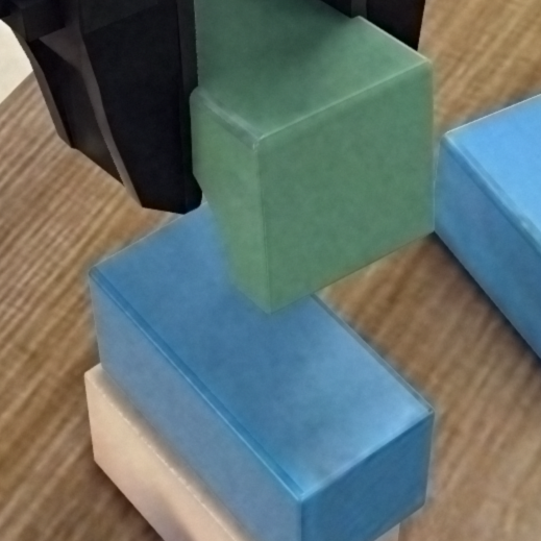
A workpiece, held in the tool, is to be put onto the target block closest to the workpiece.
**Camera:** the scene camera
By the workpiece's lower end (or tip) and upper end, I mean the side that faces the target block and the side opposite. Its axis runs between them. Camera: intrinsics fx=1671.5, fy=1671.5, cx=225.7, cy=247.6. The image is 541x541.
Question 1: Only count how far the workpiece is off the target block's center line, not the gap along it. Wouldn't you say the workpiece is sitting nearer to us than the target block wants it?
No
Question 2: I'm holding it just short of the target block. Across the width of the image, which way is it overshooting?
To the left.
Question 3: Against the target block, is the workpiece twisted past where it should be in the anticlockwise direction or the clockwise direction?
clockwise
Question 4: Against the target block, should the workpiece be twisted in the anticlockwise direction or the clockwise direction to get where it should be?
anticlockwise
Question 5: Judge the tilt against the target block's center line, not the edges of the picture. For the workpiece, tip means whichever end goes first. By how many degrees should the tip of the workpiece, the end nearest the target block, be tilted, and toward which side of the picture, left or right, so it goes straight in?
5° to the left
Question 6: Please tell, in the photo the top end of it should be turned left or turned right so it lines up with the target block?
right
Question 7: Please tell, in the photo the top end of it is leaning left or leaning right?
left
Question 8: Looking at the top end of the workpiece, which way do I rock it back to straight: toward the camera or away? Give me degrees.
Toward the camera, 10°
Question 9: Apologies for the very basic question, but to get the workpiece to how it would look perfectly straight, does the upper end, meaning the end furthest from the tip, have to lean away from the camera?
No
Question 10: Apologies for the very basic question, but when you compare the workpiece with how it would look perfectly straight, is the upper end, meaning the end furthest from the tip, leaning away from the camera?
Yes
